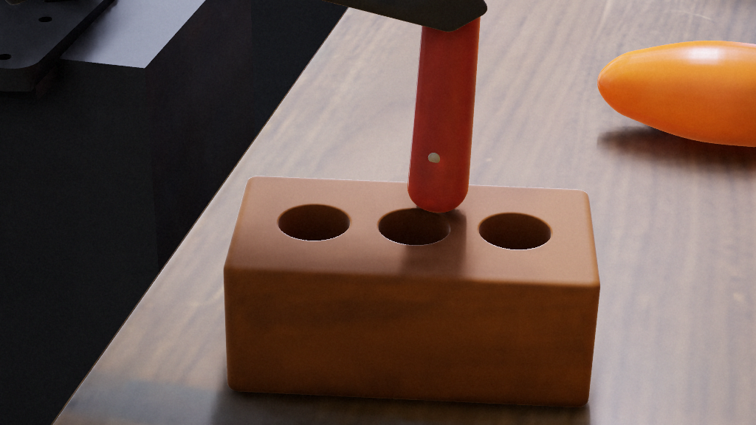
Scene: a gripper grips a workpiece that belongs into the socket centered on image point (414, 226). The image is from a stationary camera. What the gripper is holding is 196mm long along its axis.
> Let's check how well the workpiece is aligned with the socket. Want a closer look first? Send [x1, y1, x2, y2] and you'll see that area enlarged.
[330, 0, 610, 280]
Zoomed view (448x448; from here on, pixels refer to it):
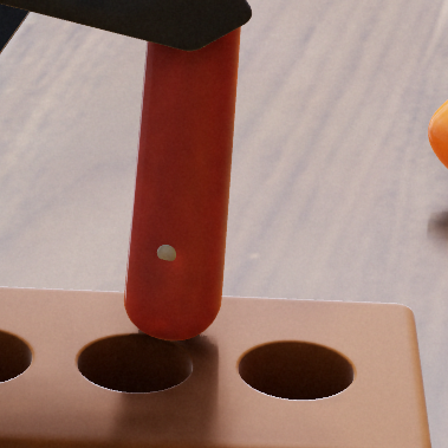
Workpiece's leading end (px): [170, 330]
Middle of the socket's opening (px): [134, 363]
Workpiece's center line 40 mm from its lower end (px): [182, 124]
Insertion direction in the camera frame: [-0.01, 0.87, 0.49]
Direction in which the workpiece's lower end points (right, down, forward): [-0.03, 0.86, 0.51]
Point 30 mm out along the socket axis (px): [138, 207]
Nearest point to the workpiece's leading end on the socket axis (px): [135, 354]
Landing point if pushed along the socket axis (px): [170, 338]
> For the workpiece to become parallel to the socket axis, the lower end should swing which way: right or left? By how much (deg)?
Right, 1.3 degrees
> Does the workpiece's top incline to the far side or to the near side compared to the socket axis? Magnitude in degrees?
Near side, 1.3 degrees
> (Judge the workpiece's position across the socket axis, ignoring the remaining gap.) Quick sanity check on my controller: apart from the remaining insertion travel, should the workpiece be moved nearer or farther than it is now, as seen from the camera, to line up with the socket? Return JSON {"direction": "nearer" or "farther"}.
{"direction": "nearer"}
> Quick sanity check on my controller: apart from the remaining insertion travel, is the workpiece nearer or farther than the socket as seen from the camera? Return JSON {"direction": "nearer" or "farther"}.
{"direction": "farther"}
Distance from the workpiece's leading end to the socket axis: 10.9 mm
